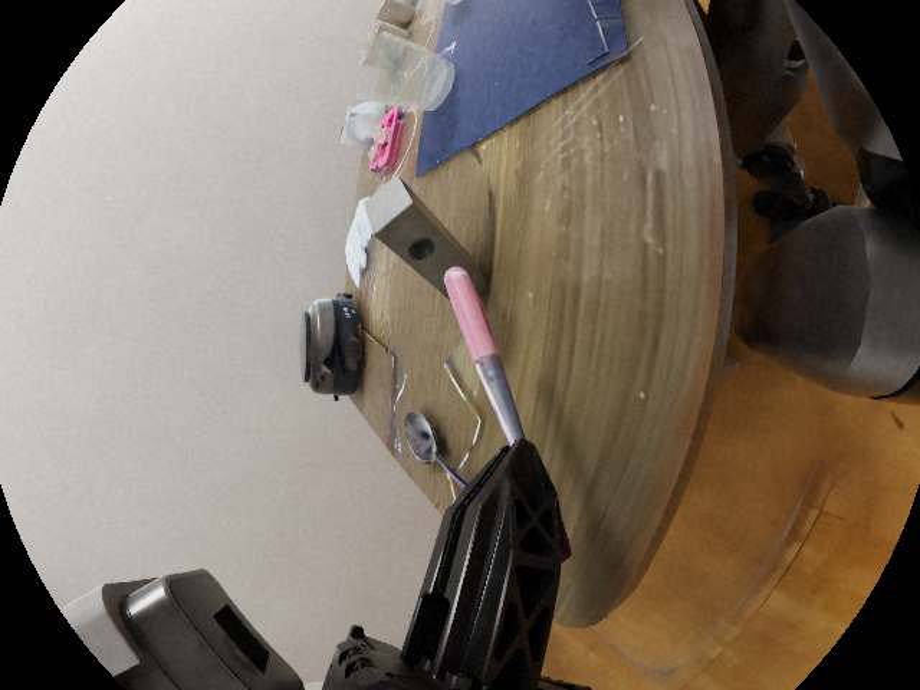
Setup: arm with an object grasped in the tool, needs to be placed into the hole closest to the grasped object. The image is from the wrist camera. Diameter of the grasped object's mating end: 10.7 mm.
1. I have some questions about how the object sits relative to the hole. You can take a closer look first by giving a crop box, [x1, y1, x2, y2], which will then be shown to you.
[340, 160, 550, 370]
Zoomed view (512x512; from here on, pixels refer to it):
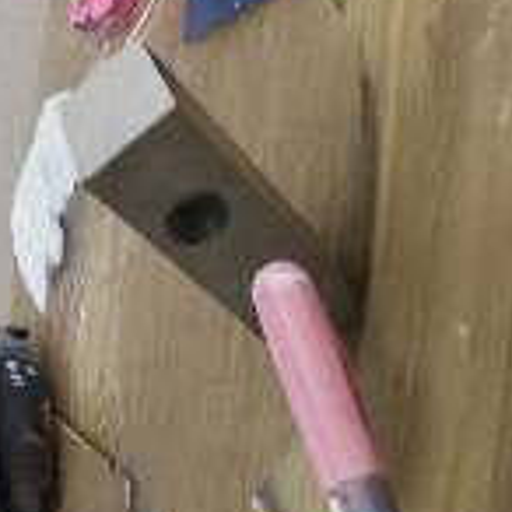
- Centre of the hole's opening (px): [197, 218]
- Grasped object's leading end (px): [274, 270]
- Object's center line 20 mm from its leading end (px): [309, 362]
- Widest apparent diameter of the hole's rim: 67 px
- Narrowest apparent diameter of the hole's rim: 52 px
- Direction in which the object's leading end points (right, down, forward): [-0.29, -0.85, 0.43]
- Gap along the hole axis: 33.3 mm
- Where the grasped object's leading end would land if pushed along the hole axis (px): [219, 171]
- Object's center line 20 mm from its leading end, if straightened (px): [316, 348]

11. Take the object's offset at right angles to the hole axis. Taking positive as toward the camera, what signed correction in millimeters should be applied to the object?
-8.3 mm

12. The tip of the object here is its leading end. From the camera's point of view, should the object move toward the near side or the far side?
Toward the far side.

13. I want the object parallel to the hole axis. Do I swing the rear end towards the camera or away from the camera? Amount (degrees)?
8 deg towards

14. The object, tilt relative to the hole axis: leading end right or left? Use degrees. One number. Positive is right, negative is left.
6

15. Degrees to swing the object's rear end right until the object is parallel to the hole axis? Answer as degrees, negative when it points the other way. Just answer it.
6

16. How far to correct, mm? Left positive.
8.4 mm

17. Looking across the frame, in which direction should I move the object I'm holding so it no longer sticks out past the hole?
To the left.
